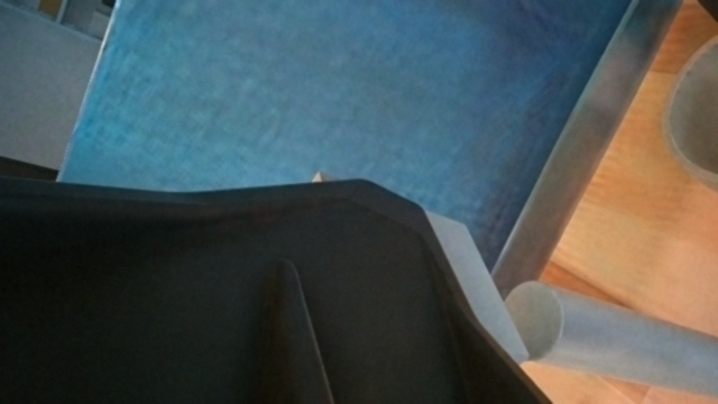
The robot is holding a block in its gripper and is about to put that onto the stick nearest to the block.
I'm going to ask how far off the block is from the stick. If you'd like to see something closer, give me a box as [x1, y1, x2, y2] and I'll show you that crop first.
[310, 94, 620, 404]
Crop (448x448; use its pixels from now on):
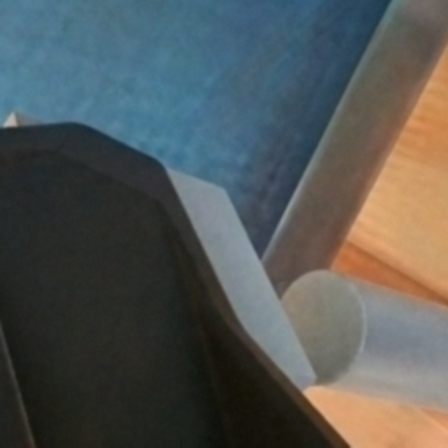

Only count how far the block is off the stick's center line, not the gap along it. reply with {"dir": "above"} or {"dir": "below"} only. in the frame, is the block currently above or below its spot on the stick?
{"dir": "below"}

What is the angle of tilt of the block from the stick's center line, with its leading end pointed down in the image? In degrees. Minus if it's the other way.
1

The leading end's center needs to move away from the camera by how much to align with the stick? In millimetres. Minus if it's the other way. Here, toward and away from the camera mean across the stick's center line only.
-2.4

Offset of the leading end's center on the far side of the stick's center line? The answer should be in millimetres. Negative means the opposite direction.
2.4
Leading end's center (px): [190, 346]
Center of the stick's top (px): [316, 326]
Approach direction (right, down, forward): [0.82, 0.28, 0.49]
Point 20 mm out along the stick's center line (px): [201, 296]
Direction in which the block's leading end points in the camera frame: [0.83, 0.29, 0.47]
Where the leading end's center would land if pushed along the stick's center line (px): [293, 369]
